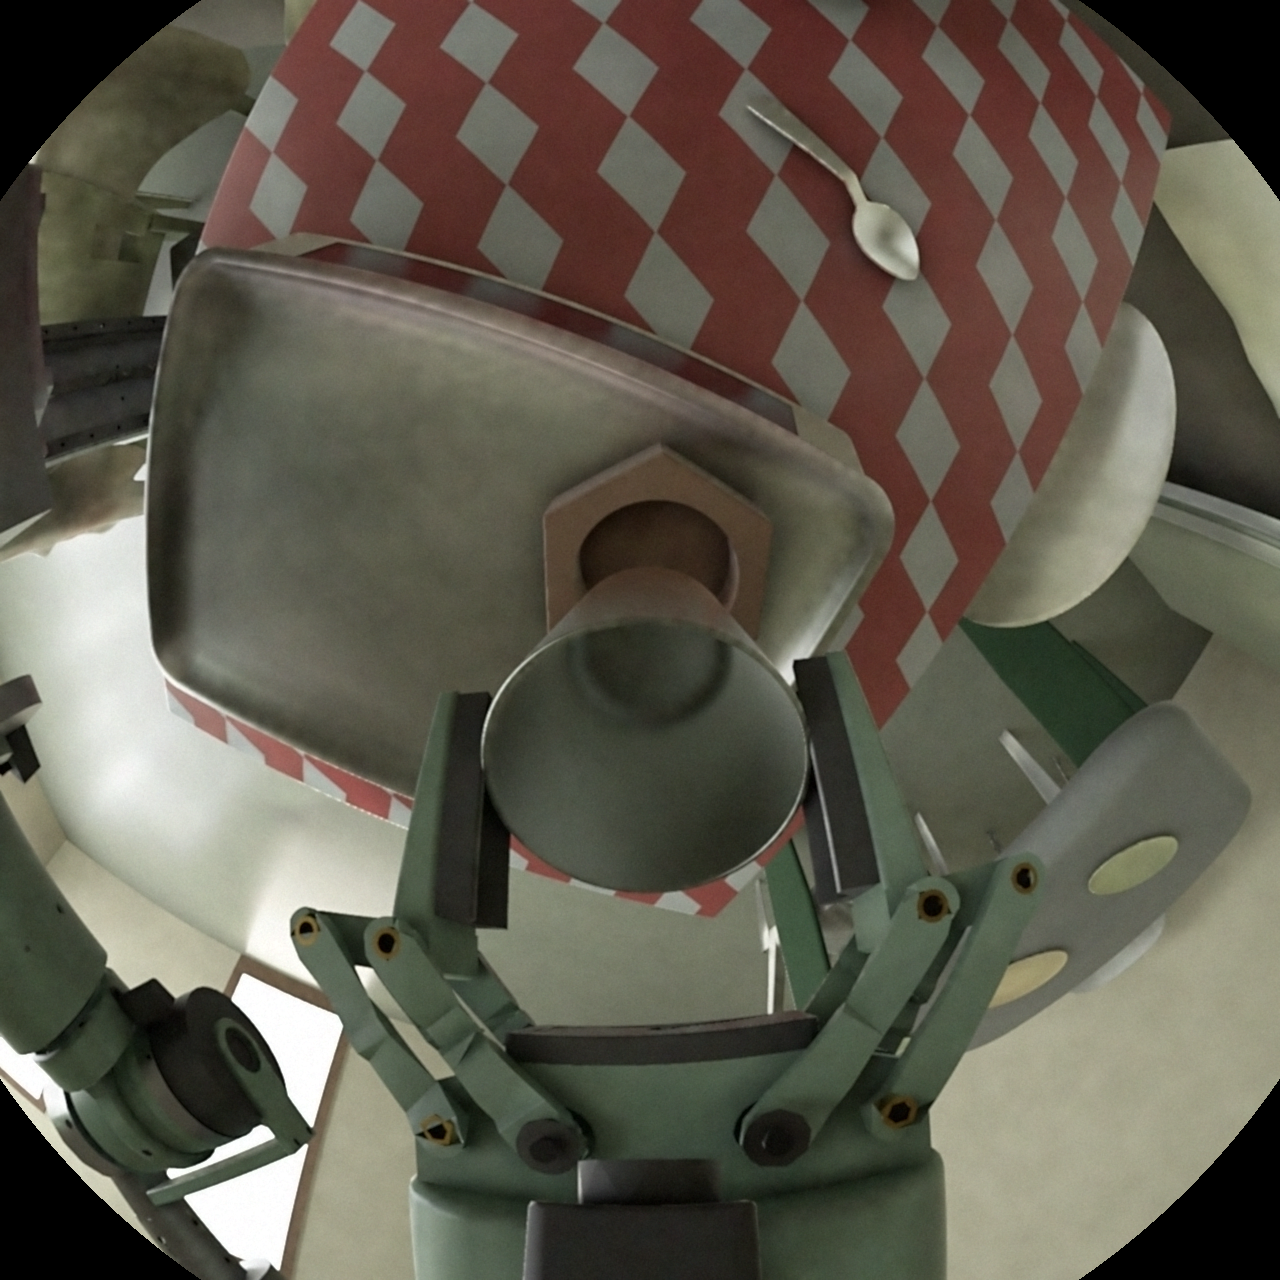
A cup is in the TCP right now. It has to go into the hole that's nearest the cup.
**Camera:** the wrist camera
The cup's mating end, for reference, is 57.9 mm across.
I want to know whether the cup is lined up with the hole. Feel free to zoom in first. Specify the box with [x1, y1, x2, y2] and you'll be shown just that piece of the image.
[250, 330, 860, 940]
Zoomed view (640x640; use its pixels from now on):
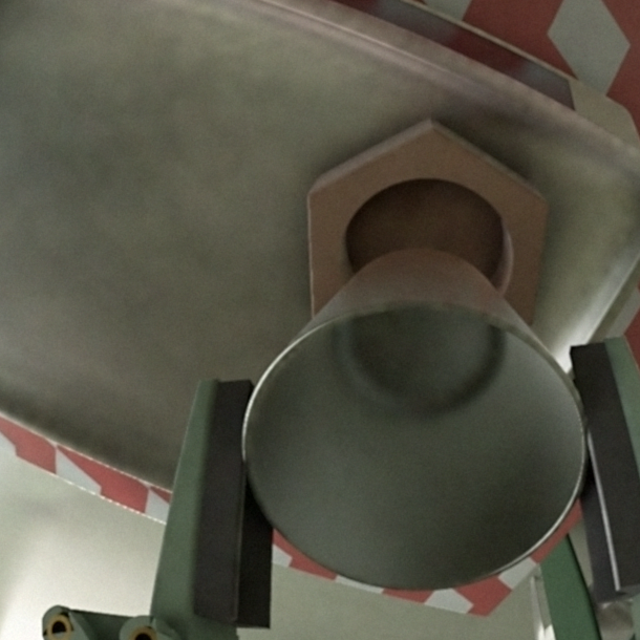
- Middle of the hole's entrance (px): (426,263)
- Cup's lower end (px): (419,333)
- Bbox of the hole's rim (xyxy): [339, 178, 512, 339]
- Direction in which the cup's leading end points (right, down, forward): [0.03, -0.34, 0.94]
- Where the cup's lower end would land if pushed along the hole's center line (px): (417,298)
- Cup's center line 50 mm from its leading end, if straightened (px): (422,436)
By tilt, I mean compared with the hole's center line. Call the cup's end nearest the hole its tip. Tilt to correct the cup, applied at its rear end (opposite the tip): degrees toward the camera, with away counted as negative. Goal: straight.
-8.6°
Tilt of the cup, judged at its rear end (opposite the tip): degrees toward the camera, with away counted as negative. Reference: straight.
8.6°
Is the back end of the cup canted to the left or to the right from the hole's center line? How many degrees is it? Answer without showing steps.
Left, 1.0 degrees
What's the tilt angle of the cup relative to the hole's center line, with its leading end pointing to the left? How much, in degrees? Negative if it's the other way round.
-1.0
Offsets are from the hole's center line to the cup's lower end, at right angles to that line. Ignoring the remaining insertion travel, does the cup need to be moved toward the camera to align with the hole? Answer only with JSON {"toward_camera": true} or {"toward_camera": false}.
{"toward_camera": true}
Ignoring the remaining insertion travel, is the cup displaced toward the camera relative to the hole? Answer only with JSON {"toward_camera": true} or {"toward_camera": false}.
{"toward_camera": false}
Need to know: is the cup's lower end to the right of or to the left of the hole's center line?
Left
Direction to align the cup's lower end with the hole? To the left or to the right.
Right
